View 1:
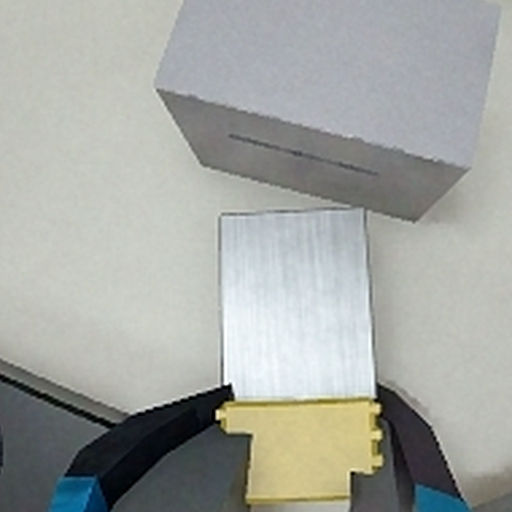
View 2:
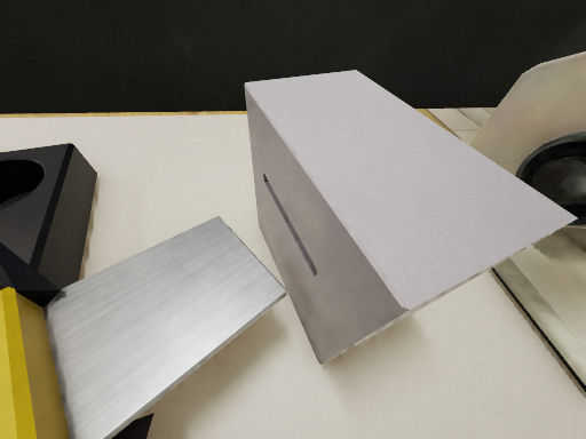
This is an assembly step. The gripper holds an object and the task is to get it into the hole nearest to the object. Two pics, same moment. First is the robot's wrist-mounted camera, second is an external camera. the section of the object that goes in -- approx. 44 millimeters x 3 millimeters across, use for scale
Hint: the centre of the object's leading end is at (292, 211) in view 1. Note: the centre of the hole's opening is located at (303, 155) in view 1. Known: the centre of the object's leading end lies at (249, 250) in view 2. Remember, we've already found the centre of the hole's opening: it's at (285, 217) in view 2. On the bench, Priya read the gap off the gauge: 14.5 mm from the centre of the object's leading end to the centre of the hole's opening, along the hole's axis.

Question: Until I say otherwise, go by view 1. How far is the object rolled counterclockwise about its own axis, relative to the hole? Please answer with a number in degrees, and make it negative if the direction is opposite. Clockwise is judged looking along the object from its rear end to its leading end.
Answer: 4
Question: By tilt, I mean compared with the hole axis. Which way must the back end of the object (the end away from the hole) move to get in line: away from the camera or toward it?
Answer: Away from the camera
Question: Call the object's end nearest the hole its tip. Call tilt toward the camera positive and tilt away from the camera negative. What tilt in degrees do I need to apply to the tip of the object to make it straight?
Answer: +8°
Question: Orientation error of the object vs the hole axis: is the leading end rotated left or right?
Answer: left
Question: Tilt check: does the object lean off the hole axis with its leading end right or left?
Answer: left
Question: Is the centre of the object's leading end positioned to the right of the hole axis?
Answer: yes
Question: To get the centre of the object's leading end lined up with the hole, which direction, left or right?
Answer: left
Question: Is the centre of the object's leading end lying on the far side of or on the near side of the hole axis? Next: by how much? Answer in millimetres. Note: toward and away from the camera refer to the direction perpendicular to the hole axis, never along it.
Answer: 12.5 mm to the far side
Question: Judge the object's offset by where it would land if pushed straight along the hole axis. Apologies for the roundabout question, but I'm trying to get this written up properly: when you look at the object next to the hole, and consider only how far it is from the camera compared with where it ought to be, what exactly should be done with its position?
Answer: Move it closer to the camera
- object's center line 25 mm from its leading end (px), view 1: (295, 293)
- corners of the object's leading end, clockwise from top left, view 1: (221, 213), (362, 205), (362, 208), (223, 216)
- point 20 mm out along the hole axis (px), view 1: (285, 221)
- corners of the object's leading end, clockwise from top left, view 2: (219, 215), (287, 289), (286, 293), (220, 220)
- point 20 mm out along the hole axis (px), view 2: (229, 235)
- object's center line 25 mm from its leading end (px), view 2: (183, 290)
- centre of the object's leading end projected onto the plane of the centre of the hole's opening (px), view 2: (285, 238)
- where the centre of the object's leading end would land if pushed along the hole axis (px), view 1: (304, 166)
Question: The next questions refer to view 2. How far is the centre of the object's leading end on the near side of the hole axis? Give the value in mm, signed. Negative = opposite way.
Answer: -10.4
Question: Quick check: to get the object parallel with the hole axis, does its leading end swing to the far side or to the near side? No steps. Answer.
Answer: near side
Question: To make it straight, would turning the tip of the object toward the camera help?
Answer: Yes
